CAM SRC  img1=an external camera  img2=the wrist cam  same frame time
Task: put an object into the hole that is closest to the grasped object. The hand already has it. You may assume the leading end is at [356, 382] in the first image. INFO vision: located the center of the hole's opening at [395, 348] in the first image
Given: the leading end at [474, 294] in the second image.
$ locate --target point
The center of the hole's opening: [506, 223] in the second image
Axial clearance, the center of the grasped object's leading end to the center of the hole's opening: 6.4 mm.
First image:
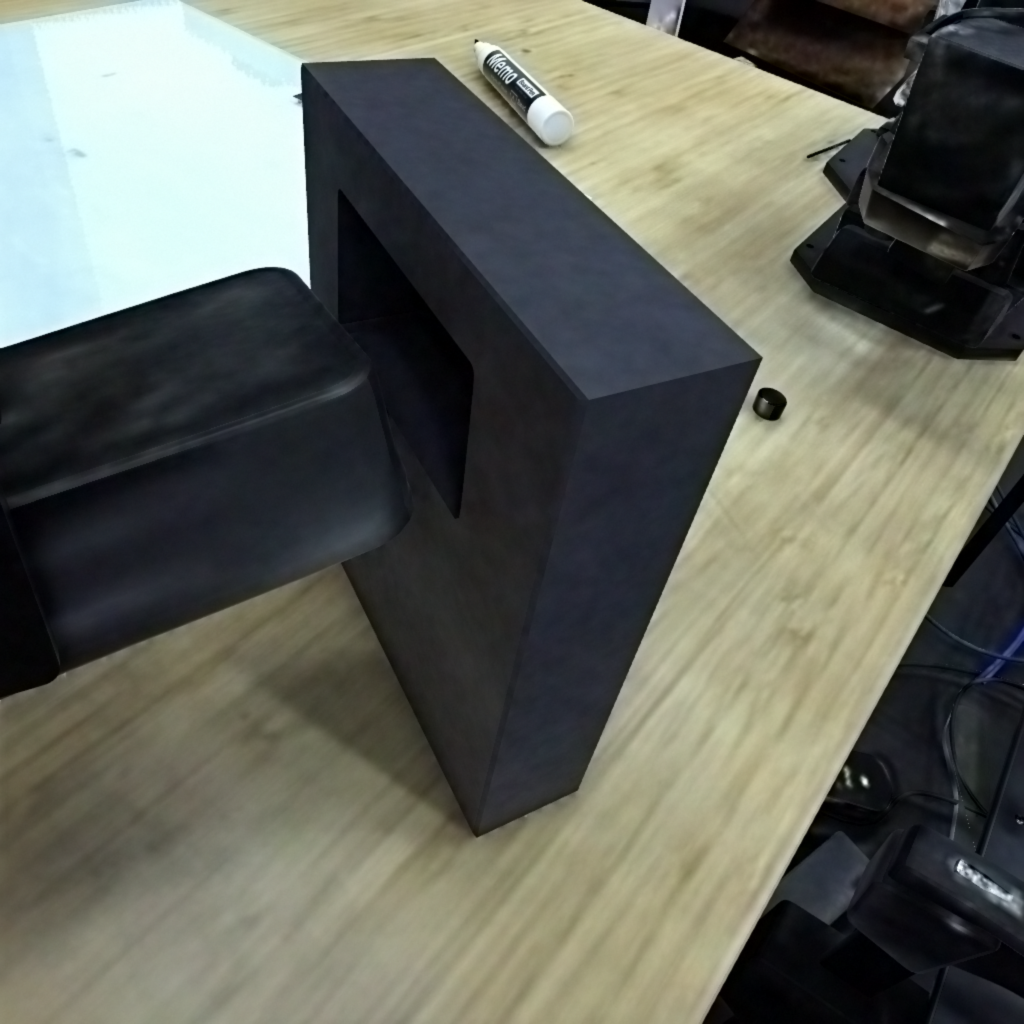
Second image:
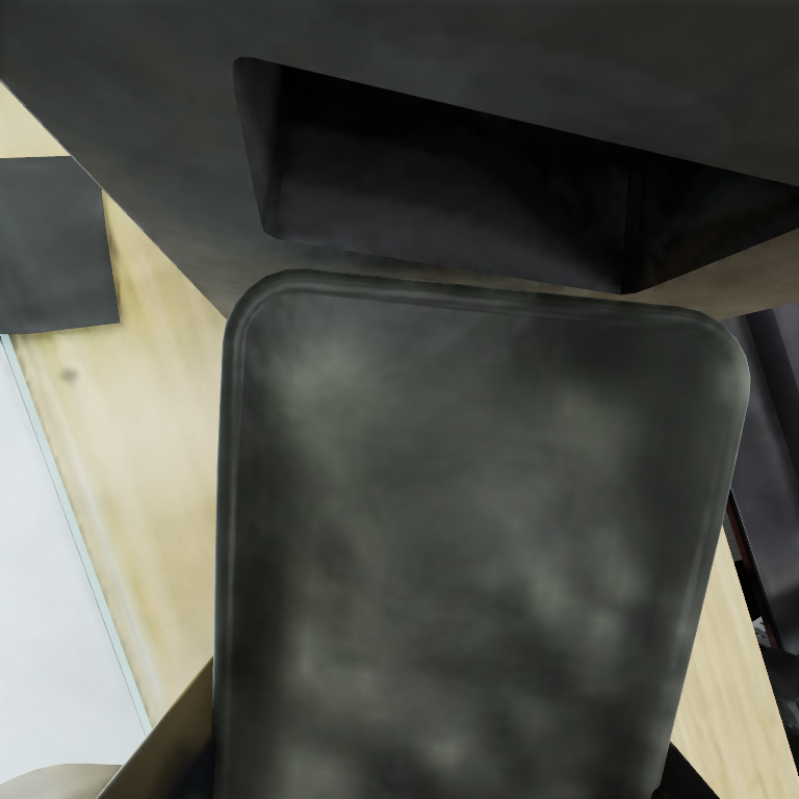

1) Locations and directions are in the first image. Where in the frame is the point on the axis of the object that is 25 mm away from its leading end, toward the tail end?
[212, 434]
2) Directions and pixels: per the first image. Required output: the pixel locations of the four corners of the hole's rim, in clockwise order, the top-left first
[335, 183], [478, 372], [458, 524], [338, 331]
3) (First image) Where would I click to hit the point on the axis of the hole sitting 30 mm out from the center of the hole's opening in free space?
[212, 383]
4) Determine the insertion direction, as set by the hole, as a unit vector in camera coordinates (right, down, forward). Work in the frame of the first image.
[0.87, -0.26, 0.41]
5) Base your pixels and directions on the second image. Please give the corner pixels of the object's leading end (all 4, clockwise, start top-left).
[256, 250], [738, 299], [605, 320], [319, 291]
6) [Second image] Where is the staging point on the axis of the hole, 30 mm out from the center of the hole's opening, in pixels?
[485, 492]
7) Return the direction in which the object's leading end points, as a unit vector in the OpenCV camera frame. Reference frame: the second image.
[0.10, -0.99, -0.11]
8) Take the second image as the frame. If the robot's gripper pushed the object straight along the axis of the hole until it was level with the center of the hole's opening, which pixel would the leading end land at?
[478, 244]
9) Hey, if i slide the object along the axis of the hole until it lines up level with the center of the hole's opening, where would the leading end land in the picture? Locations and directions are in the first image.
[391, 375]
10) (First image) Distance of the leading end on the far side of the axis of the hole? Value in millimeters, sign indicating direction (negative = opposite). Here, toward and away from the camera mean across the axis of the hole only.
+5
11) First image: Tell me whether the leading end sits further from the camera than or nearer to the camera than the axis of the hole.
Further
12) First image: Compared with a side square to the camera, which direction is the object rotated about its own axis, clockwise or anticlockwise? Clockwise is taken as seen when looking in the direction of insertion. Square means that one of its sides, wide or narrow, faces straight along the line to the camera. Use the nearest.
Clockwise
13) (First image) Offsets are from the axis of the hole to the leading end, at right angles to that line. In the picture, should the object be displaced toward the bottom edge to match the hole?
No
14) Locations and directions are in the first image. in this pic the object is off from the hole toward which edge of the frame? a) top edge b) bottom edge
b
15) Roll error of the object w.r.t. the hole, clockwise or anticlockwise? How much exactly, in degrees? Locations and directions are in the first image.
12 degrees anticlockwise
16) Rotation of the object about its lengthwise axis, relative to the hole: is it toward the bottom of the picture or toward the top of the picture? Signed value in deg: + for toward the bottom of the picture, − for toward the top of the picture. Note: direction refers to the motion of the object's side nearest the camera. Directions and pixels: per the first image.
-12
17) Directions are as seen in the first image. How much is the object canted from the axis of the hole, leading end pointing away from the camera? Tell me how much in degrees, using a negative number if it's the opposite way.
-5
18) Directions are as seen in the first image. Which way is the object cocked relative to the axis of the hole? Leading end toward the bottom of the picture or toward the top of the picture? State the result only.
Up
